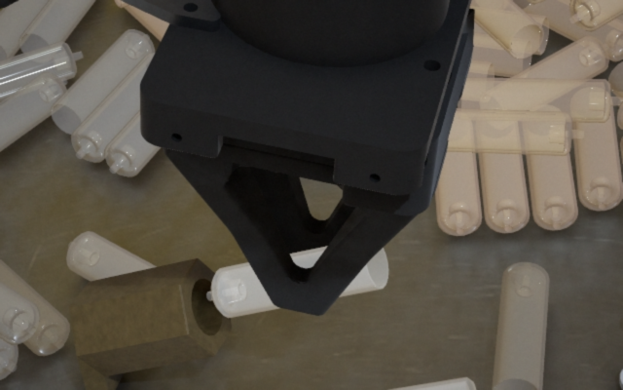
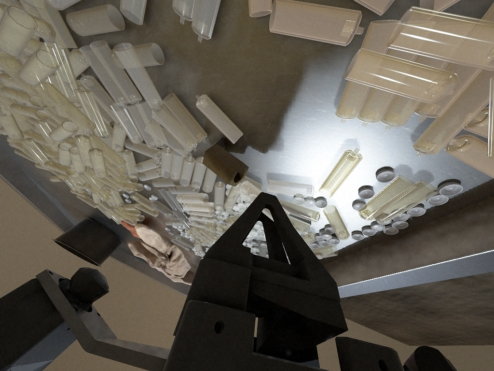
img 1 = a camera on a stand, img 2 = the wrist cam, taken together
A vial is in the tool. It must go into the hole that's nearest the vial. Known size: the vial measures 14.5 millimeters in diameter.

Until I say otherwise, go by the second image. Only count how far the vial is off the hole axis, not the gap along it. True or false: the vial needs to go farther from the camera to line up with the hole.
True

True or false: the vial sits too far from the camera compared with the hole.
False

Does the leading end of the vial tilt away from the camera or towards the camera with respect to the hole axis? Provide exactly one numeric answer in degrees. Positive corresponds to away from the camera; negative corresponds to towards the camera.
-0.3

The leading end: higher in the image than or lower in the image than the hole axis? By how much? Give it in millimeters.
Lower, 6.4 mm

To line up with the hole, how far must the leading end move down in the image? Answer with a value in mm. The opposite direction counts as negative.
-6.4

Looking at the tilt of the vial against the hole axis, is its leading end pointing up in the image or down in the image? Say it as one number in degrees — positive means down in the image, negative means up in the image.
-0.3
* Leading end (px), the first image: [209, 296]
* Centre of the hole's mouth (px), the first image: [207, 306]
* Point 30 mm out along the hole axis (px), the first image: [297, 288]
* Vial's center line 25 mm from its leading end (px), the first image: [284, 281]
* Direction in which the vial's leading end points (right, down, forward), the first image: [-0.87, 0.19, 0.45]
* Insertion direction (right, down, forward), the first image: [-0.87, 0.20, 0.45]
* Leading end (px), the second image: [238, 183]
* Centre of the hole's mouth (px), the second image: [239, 175]
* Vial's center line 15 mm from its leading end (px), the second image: [250, 192]
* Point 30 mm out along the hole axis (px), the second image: [263, 193]
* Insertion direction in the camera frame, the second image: [-0.75, -0.58, 0.32]
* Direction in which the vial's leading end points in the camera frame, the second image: [-0.75, -0.58, 0.31]
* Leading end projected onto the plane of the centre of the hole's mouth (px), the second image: [235, 180]
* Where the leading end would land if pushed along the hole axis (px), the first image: [194, 299]

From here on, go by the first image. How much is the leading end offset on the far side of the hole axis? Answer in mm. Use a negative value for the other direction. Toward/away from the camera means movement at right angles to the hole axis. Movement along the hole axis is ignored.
-6.1
